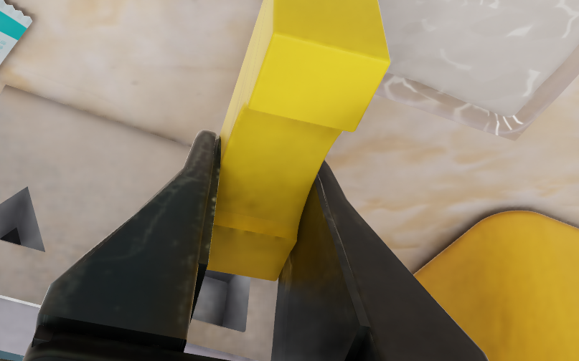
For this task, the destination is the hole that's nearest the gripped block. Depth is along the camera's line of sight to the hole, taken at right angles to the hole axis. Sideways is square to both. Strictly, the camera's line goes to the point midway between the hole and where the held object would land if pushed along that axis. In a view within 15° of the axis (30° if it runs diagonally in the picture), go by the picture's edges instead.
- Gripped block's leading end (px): (237, 235)
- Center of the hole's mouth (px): (210, 278)
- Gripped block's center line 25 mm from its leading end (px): (261, 177)
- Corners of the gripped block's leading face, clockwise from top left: (200, 192), (277, 207), (276, 283), (191, 268)
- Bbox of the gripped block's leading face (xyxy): [191, 192, 277, 283]
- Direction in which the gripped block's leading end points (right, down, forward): [-0.28, 0.69, 0.66]
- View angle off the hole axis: 35°
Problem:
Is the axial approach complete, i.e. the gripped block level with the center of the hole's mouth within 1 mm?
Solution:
No
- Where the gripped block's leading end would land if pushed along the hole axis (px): (203, 282)
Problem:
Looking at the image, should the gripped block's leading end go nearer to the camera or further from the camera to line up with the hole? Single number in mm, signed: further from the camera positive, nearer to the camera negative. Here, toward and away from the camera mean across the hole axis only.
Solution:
3
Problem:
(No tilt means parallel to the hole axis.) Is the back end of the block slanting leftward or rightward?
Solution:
It slants leftward.
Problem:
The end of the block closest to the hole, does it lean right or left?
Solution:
It leans right.
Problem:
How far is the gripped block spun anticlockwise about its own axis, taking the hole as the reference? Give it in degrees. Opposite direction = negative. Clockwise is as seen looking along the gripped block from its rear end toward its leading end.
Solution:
2
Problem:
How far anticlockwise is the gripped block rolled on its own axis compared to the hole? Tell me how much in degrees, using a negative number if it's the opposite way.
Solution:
2
